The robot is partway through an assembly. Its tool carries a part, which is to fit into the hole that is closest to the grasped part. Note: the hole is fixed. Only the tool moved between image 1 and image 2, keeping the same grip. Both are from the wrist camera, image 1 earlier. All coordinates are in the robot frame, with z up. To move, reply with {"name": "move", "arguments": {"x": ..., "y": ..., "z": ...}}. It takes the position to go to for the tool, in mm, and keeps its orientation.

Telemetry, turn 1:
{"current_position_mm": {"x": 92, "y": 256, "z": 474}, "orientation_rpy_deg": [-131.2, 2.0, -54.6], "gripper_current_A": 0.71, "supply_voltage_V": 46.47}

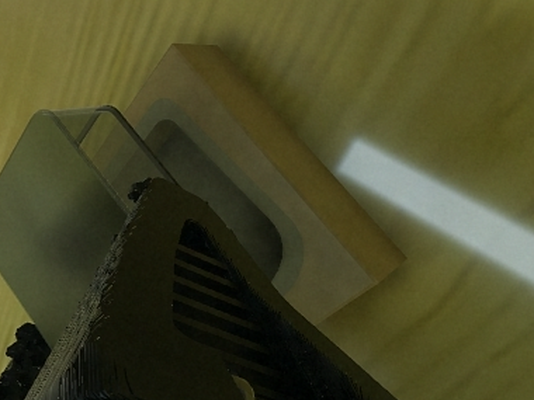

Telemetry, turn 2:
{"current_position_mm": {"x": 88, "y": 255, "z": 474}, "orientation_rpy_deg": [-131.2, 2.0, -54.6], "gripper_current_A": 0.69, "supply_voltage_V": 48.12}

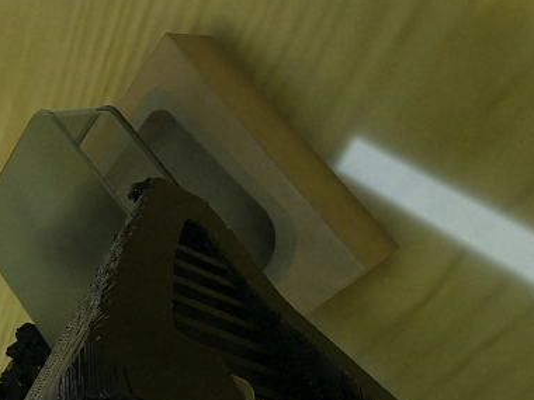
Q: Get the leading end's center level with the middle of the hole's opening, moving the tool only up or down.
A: {"name": "move", "arguments": {"x": 88, "y": 255, "z": 442}}

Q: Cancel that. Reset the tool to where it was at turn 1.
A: {"name": "move", "arguments": {"x": 92, "y": 256, "z": 474}}
